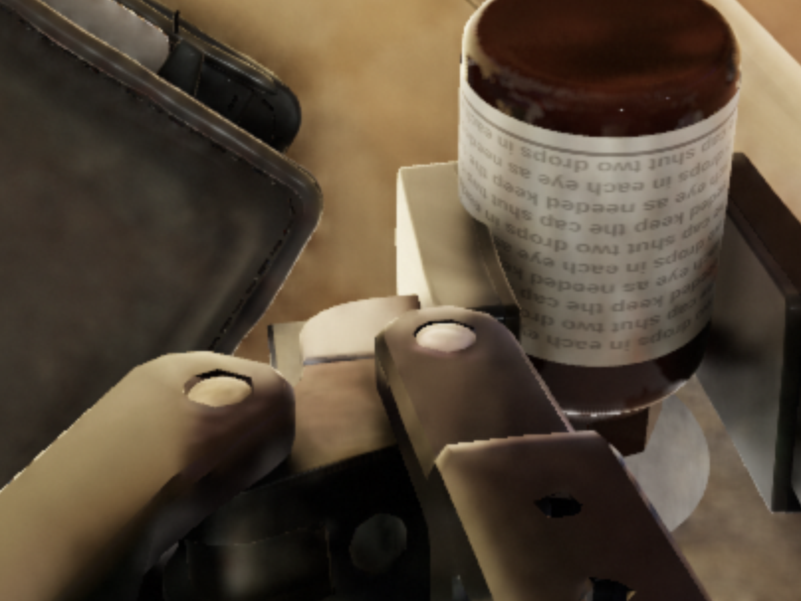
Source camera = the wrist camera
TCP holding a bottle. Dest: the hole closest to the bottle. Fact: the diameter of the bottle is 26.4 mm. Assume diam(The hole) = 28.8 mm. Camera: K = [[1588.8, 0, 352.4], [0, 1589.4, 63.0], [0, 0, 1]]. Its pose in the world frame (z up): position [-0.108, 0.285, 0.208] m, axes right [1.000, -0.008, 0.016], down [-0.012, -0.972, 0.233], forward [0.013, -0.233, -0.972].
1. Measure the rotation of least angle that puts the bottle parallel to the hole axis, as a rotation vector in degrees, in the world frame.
[3, 0, 0]

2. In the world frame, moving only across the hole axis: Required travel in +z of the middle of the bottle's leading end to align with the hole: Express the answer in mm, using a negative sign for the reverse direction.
+3.0
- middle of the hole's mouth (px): (573, 447)

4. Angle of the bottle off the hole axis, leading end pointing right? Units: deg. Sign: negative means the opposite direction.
0

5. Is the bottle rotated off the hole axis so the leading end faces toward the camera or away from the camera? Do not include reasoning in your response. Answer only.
toward

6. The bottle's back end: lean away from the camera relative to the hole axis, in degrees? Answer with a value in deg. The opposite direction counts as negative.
+3
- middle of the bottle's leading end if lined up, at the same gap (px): (574, 431)

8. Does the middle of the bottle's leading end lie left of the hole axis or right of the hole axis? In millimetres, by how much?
0.1 mm right

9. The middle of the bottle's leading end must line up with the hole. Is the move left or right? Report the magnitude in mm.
0.1 mm left

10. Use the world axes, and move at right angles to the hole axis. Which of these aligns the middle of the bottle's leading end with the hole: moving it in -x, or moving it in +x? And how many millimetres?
0.7 mm -x
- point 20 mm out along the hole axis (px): (583, 307)

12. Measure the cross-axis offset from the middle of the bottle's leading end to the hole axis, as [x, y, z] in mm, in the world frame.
[-0.7, -1.1, 3.0]
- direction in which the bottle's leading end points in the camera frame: [0.02, 0.87, 0.50]

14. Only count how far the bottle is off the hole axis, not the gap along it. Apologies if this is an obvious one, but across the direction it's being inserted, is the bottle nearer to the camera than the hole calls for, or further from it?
further

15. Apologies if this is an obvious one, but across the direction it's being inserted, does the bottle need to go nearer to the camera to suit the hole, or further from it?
nearer
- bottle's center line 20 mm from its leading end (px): (586, 260)
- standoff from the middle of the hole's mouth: 2.5 mm
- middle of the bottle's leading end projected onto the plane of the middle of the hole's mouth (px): (575, 425)
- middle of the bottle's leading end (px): (576, 408)
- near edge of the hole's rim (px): (565, 554)
